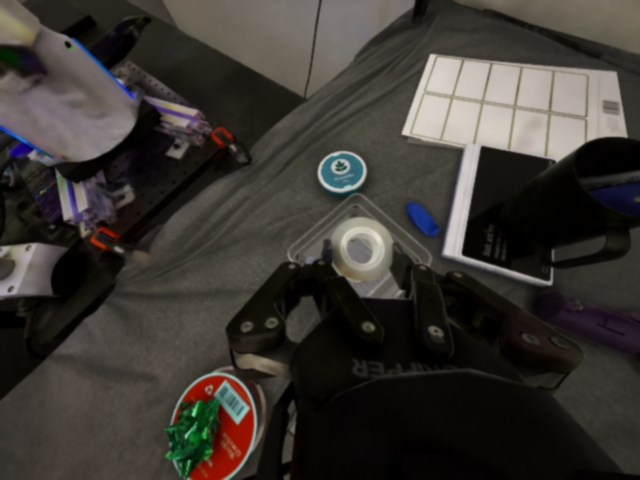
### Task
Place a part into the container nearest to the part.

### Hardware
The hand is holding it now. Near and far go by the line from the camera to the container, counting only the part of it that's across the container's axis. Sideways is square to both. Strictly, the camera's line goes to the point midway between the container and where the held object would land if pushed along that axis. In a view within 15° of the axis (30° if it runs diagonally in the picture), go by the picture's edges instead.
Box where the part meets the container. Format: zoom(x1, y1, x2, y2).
zoom(290, 160, 550, 420)
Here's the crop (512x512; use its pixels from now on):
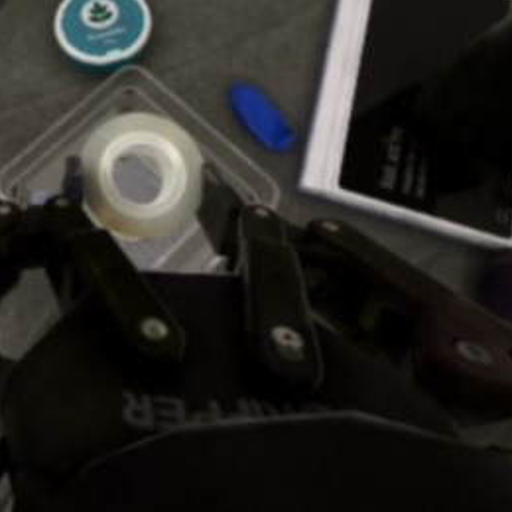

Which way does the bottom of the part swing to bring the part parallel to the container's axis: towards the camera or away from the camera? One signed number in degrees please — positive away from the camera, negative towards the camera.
-4

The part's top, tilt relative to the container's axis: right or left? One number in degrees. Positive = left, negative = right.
-7

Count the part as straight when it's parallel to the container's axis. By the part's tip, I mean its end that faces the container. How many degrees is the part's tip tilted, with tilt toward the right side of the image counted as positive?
-7°

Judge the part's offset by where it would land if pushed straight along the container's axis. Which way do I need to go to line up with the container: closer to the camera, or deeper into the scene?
Closer to the camera.

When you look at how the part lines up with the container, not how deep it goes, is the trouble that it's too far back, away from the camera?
Yes

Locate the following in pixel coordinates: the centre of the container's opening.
(131, 186)

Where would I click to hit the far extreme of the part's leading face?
(150, 128)

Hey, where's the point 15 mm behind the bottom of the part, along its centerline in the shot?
(140, 174)

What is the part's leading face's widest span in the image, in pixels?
118 px

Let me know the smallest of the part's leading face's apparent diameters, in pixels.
112 px

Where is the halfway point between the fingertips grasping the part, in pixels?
(136, 176)

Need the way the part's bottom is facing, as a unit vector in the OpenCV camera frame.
[0.01, 0.22, 0.98]

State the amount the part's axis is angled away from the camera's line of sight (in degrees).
14 degrees

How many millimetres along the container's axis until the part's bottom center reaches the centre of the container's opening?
Hard to tell at this size: about 0 to 19 mm. A closer look would help.

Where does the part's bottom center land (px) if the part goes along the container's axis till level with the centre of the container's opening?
(132, 183)

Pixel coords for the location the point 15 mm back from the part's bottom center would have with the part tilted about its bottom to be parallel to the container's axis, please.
(136, 171)

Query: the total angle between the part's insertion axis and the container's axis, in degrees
8 degrees

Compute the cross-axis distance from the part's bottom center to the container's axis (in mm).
1.9 mm
